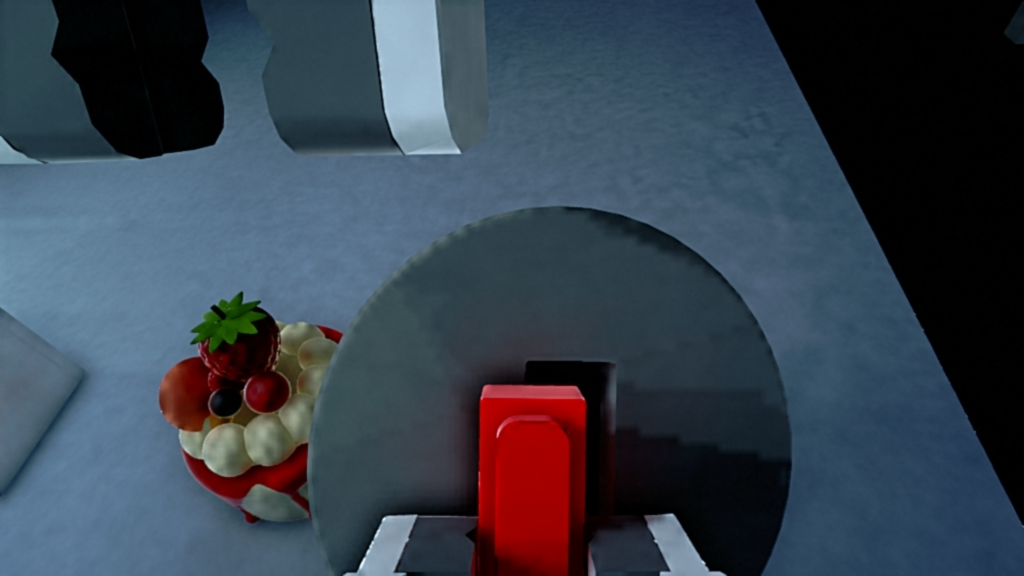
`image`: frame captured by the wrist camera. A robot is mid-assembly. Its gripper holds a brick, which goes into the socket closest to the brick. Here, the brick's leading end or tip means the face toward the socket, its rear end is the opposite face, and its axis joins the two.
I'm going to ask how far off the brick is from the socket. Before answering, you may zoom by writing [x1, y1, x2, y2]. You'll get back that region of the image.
[370, 186, 760, 576]
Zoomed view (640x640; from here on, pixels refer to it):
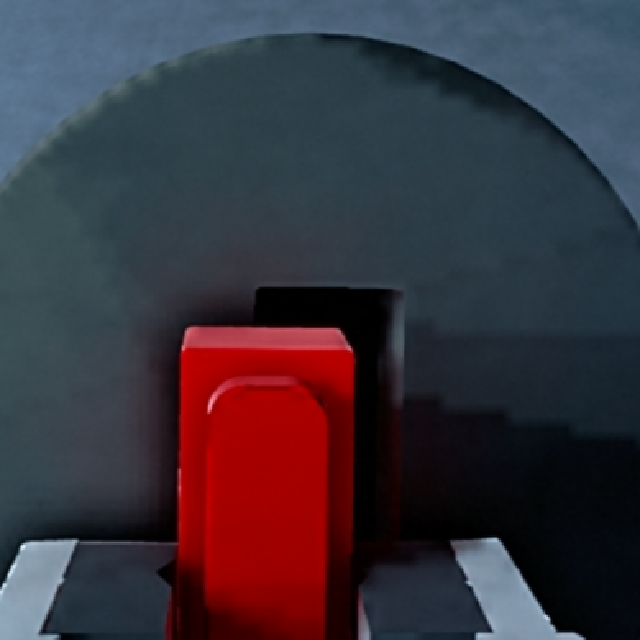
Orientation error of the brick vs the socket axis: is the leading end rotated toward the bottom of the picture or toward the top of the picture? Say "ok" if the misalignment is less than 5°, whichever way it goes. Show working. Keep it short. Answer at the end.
Leading end at x=262, y=481
10 mm back along its center line: x=265, y=521
If it were straight, that would be at x=284, y=514
The difference has a component of 6.8 px toward the bottom of the picture
At about 11.23 px/mm, that's 6.8 / 11.23 = 0.6 mm
Its rear end leans asin(0.6 / 10) = 3° that way, so its leading end points toward the top of the picture
=> ok
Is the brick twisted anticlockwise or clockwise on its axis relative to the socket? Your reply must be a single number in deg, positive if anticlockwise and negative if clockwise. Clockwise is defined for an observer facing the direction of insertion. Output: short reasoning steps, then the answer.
Across its leading end, its midline runs from x=183, y=480 to x=340, y=482
Matched to the socket, that would run from x=183, y=478 to x=340, y=484
So it's rolled about 1° anticlockwise
=> 1
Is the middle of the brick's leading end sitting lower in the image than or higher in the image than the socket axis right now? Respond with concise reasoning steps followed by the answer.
Leading end at x=262, y=481, socket at x=327, y=439
Gap along the axis ≈ 2.7 mm
Pushed straight in, it lands at x=257, y=473
Its miss has a component of 31.2 px toward the bottom of the picture
Scale that way ≈ 9.57 px/mm
Offset = 31.2 / 9.57 = 3.3 mm
=> Lower
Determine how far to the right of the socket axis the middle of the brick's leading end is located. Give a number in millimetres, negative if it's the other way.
-7.7
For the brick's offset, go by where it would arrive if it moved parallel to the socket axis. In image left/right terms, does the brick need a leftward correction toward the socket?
No
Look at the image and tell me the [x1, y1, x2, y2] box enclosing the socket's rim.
[246, 286, 404, 596]
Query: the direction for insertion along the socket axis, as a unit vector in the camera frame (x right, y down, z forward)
[-0.17, 0.06, 0.98]
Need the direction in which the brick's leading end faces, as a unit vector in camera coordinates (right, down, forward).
[0.00, 0.00, 1.00]
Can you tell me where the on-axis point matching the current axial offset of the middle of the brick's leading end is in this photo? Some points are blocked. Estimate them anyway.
x=334, y=445
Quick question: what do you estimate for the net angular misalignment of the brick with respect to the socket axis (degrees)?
10°
